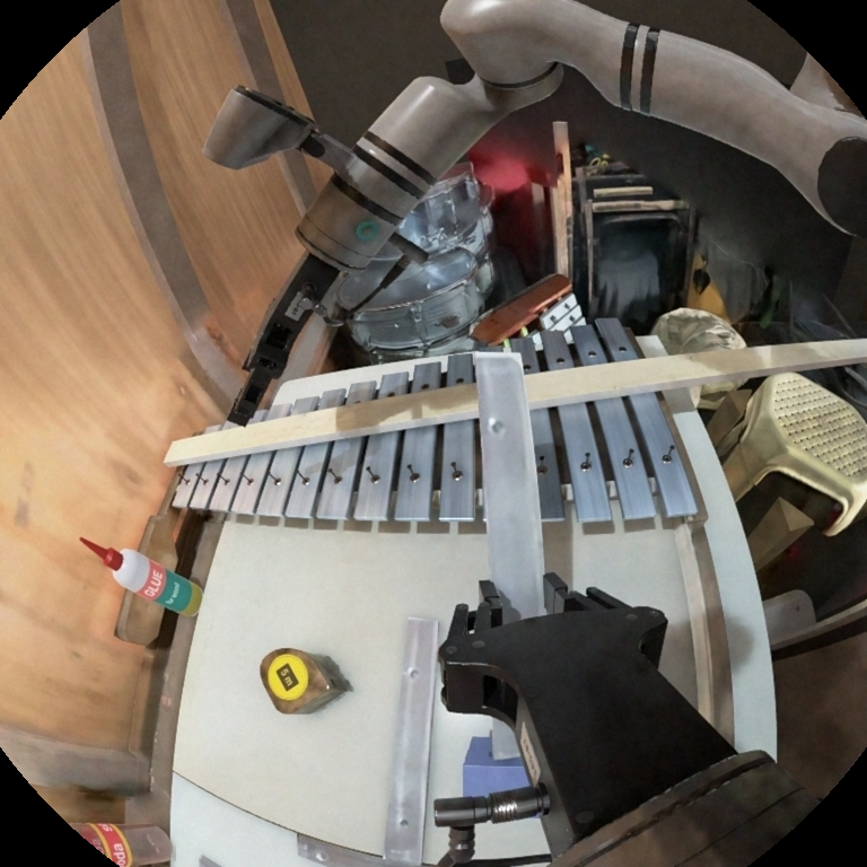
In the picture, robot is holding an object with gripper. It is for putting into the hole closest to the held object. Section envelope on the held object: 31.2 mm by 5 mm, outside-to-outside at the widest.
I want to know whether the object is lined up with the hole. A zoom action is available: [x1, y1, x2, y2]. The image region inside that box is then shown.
[480, 690, 600, 810]
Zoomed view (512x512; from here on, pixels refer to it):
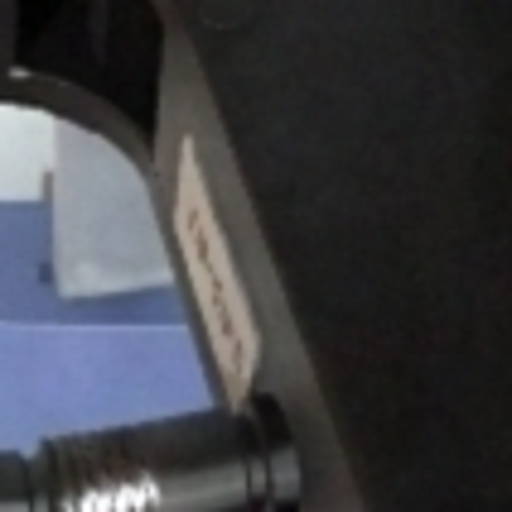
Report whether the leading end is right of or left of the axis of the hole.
right
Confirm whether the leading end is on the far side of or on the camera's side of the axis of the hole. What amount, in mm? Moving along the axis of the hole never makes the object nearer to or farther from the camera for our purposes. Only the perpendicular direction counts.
7.9 mm to the camera's side
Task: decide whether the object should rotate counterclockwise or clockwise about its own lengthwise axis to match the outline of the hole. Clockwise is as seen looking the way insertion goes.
clockwise
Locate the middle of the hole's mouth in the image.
(147, 274)
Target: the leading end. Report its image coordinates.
(170, 280)
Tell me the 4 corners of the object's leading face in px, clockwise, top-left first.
(57, 288), (272, 250), (283, 268), (63, 306)
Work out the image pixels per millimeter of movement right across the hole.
7.0
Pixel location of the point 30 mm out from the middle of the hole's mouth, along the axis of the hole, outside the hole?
(154, 114)
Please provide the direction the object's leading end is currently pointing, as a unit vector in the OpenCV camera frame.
[0.05, 0.97, -0.24]
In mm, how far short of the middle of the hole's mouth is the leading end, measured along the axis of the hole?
4.5 mm
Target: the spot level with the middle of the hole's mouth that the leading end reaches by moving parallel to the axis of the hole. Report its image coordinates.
(169, 303)
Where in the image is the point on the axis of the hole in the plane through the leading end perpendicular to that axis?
(148, 251)
